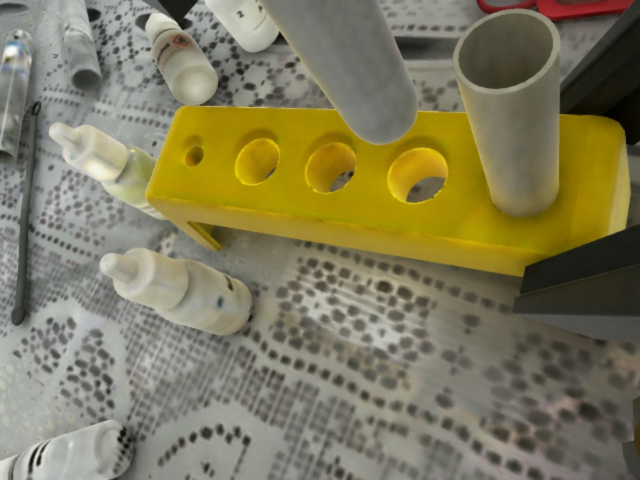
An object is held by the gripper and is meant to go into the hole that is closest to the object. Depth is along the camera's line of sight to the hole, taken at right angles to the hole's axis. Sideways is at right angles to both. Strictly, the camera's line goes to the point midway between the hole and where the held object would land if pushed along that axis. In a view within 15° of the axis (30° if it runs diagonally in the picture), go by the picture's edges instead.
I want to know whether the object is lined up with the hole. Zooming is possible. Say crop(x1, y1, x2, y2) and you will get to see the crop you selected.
crop(240, 0, 590, 350)
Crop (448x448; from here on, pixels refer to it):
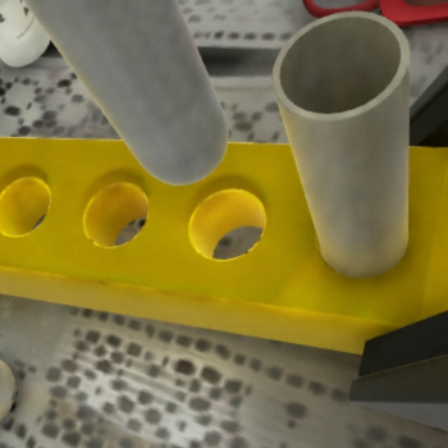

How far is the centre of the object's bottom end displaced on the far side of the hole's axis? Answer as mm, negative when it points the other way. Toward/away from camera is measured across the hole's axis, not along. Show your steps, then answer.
Leading end at [190, 155], hole at [226, 224]
Gap along the axis ≈ 30.5 mm
Pushed straight in, it lands at [233, 230]
Its miss has a component of 9.1 px closer to the camera
Scale that way ≈ 4.08 px/mm
Offset = 9.1 / 4.08 = 2.2 mm
Answer: -2.2
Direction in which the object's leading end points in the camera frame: [0.42, 0.35, 0.84]
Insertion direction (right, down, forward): [0.41, 0.32, 0.85]
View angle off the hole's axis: 30 deg
